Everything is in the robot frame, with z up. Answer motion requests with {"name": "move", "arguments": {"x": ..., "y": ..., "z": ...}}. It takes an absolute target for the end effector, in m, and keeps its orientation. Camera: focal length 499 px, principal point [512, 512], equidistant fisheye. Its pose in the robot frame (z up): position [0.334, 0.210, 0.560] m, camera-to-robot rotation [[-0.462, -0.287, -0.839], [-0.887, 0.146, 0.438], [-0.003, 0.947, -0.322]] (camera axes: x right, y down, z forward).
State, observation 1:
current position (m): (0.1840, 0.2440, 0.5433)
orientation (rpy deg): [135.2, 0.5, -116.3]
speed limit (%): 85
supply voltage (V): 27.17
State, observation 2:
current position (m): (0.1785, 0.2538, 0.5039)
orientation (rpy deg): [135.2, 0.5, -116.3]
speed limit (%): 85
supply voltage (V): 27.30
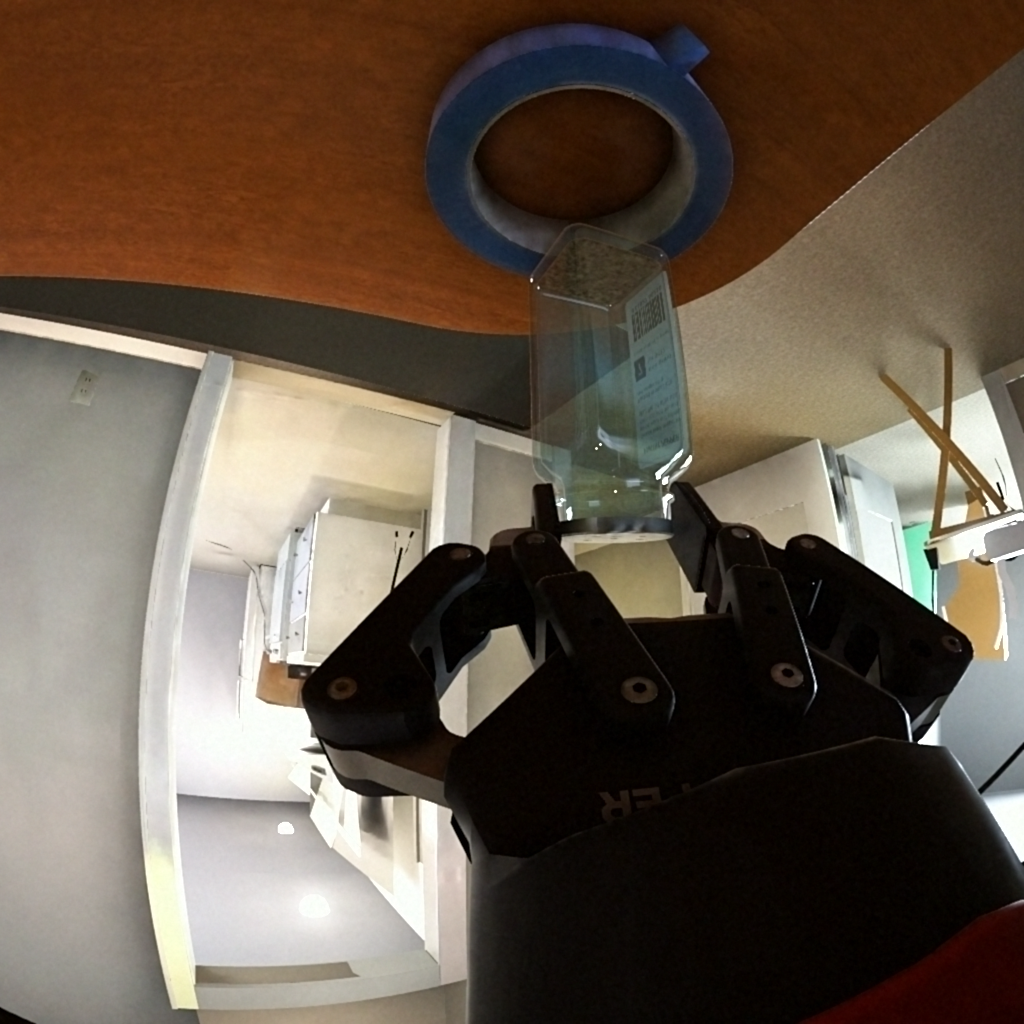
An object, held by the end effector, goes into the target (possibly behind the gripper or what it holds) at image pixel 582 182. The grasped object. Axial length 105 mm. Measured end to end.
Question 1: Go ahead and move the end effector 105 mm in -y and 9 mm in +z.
{"name": "move", "arguments": {"x": 0.1785, "y": 0.1488, "z": 0.5129}}
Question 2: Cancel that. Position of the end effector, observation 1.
(0.1840, 0.2440, 0.5433)
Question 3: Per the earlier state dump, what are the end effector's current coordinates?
(0.1785, 0.2538, 0.5039)
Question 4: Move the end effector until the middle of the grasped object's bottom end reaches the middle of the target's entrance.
{"name": "move", "arguments": {"x": 0.2107, "y": 0.2459, "z": 0.4953}}
